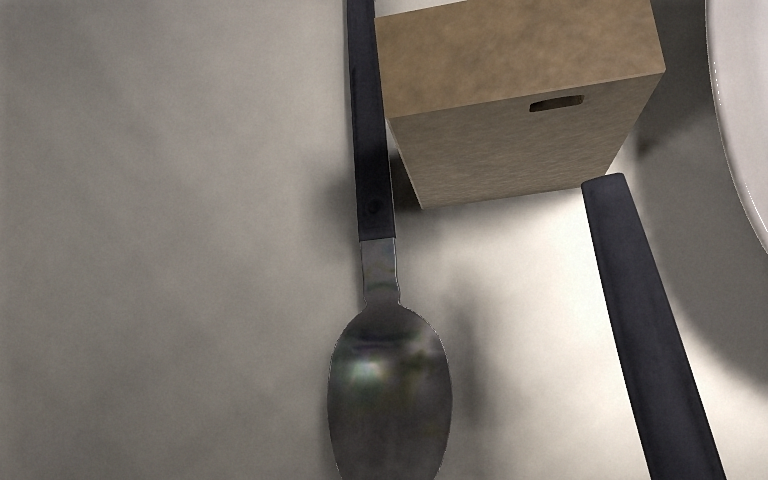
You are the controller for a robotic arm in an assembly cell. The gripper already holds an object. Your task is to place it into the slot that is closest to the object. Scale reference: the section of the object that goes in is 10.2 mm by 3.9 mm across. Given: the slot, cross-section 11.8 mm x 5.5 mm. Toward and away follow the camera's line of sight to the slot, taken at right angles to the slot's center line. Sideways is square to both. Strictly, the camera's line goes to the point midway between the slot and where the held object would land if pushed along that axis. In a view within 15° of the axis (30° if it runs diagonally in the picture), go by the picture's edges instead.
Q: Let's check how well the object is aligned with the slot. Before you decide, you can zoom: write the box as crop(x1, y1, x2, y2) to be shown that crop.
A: crop(420, 30, 750, 360)
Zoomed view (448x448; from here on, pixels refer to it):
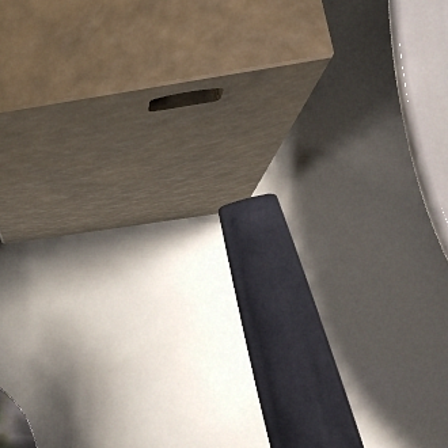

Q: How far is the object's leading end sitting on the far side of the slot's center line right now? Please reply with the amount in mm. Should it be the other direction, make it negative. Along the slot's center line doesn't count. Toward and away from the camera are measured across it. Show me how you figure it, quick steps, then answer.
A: Leading end at (245, 199), slot at (185, 99)
Gap along the axis ≈ 18.2 mm
Pushed straight in, it lands at (225, 95)
Its miss has a component of 6.1 px away from the camera
Scale that way ≈ 2.49 px/mm
Offset = 6.1 / 2.49 = 2.4 mm
=> 2.4

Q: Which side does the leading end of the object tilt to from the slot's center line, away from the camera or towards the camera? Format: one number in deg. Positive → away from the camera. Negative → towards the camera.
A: 10

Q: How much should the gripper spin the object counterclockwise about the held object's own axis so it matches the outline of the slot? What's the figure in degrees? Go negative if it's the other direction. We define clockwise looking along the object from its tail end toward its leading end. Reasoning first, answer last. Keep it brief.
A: Across its leading end, its midline runs from (216, 207) to (275, 192)
Matched to the slot, that would run from (216, 204) to (274, 194)
So it's rolled about 12° counterclockwise
=> -12

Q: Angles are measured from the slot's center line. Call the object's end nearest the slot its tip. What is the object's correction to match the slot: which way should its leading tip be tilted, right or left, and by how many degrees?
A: Right, 4 degrees

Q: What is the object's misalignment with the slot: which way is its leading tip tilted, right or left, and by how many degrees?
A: Left, 4 degrees

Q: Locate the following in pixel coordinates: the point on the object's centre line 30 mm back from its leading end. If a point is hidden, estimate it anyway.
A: (296, 380)

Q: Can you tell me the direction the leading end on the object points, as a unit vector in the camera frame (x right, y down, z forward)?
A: [-0.09, -0.91, 0.41]

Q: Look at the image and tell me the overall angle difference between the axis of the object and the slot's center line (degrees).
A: 11 degrees
